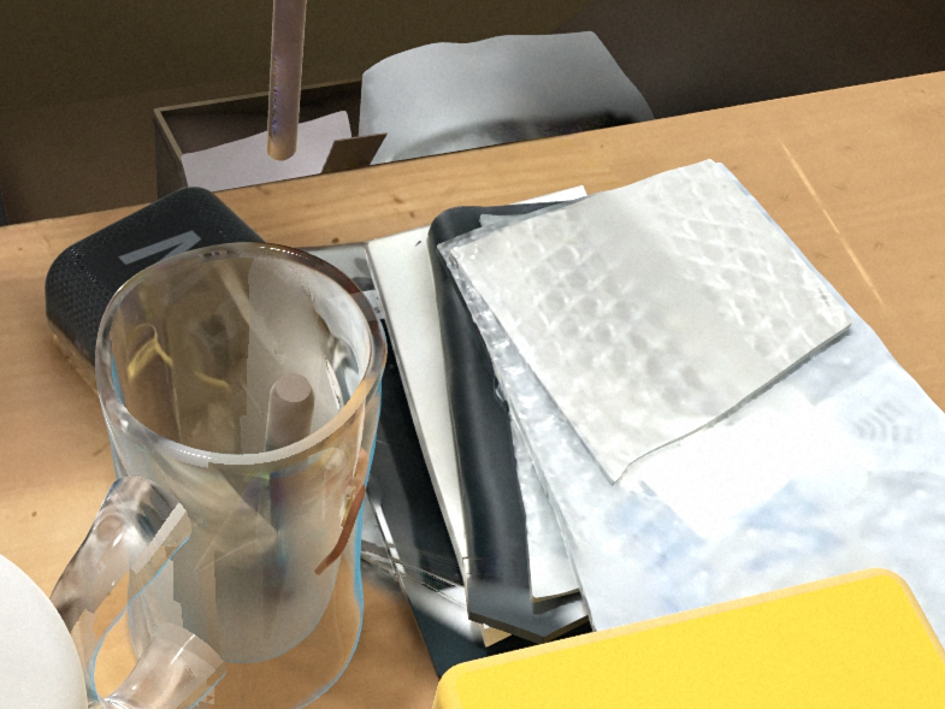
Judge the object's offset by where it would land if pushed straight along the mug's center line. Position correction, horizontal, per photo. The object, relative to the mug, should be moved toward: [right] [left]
Left
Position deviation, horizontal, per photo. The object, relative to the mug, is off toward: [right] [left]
Right
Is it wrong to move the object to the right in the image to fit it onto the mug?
Yes
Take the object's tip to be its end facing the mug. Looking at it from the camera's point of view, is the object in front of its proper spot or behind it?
behind
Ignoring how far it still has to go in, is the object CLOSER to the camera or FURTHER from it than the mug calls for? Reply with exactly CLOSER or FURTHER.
FURTHER
